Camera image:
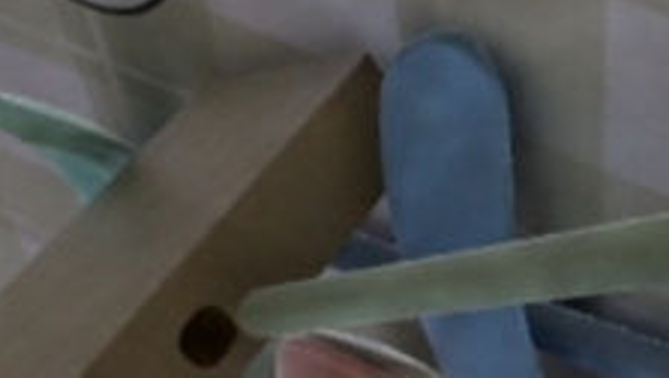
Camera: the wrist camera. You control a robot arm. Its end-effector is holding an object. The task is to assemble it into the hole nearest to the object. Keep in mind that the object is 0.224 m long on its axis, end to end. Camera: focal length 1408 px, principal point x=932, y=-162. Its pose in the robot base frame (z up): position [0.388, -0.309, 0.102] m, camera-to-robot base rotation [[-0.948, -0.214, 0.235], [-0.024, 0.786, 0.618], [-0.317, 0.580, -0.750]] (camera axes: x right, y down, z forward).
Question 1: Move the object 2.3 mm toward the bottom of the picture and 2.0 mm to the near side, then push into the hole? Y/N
No. Swing the object's back end 4° toward the bottom of the picture and 4° to the near side, pivoting on its leading end. Then make that move, and slide it straight in.

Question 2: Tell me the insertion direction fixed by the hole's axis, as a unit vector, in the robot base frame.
[0.87, 0.50, 0.00]

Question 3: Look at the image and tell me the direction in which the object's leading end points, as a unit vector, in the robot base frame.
[0.87, 0.49, 0.09]

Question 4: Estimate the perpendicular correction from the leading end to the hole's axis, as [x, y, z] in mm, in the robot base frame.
[0.0, 0.0, 3.0]

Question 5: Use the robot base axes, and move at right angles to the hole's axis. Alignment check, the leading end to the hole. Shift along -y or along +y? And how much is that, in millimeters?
0.0 mm
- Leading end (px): x=252, y=314
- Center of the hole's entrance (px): x=208, y=336
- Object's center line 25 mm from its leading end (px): x=401, y=290
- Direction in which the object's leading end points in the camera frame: [-0.86, 0.25, 0.44]
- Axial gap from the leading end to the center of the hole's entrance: 5.2 mm
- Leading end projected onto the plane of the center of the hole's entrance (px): x=226, y=315
